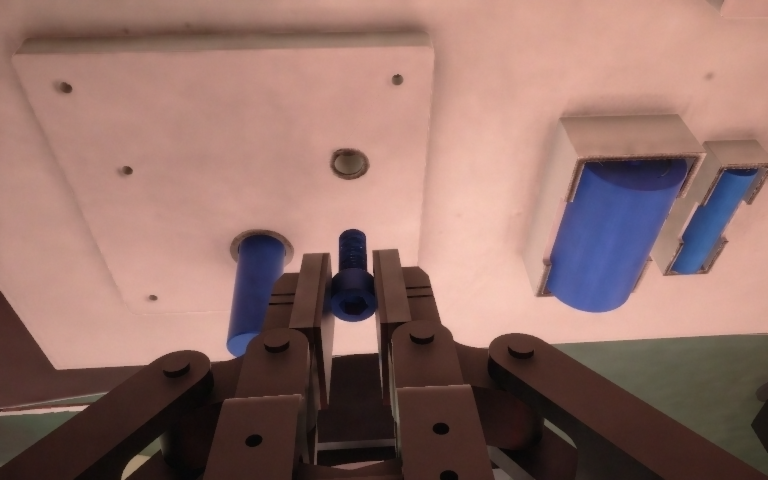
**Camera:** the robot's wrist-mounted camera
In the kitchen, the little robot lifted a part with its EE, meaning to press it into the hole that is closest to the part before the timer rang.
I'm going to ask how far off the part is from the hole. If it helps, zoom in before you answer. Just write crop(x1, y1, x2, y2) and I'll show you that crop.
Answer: crop(210, 70, 480, 340)
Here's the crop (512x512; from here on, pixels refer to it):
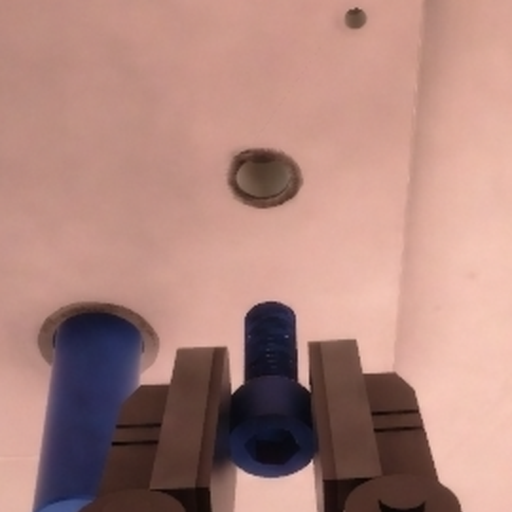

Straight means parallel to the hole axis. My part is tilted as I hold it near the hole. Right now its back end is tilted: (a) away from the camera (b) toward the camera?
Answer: b

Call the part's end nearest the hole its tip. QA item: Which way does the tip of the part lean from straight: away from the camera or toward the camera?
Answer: The tip leans 7° away from the camera.

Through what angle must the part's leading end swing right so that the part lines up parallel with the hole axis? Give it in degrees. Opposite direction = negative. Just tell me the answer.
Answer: -1

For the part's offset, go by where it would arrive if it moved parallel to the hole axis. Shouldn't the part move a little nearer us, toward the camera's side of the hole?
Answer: Yes

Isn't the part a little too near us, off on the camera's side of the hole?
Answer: No
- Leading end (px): (270, 319)
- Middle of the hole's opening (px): (263, 178)
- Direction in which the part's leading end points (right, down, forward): [-0.05, -0.63, 0.78]
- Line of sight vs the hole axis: 38 degrees
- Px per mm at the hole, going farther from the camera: 4.8
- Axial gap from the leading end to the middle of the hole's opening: 23.3 mm
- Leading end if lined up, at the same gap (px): (268, 275)
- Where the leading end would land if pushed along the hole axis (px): (265, 222)
